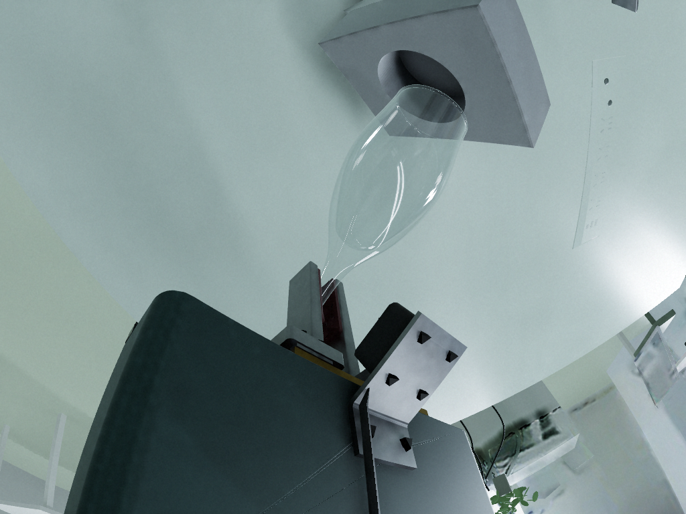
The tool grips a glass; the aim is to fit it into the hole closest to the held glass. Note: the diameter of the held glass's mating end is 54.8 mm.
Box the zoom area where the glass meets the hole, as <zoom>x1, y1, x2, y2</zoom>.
<zoom>260, 0, 580, 320</zoom>
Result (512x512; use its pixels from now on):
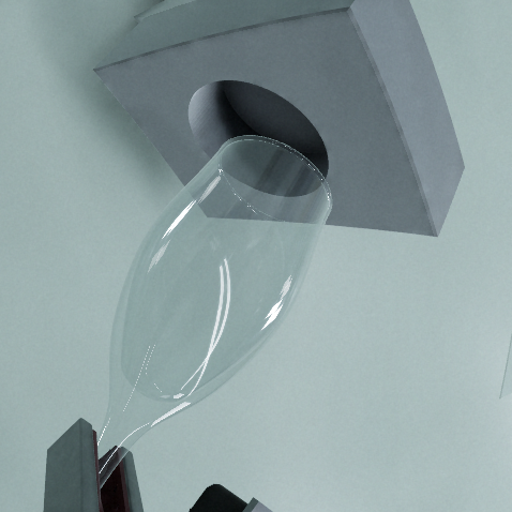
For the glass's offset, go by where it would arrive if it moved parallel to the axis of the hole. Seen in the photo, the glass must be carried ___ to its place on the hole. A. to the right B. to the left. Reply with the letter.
B
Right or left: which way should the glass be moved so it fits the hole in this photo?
left
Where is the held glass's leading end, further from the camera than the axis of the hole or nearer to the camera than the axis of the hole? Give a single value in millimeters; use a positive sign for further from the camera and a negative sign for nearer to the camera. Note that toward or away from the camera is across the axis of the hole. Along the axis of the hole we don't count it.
+7
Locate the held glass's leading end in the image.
(274, 182)
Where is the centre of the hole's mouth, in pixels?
(256, 142)
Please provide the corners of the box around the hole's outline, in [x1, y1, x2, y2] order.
[188, 80, 328, 196]
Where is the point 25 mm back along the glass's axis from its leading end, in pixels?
(246, 227)
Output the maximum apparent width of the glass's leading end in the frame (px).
127
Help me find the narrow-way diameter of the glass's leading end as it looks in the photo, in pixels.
73
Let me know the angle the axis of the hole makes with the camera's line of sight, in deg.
51.6
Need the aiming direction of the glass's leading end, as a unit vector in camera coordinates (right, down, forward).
[0.52, -0.84, 0.16]
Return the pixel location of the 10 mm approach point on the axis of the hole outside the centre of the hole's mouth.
(244, 158)
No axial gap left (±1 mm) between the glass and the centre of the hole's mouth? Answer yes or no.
no
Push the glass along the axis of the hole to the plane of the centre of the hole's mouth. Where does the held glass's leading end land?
(281, 171)
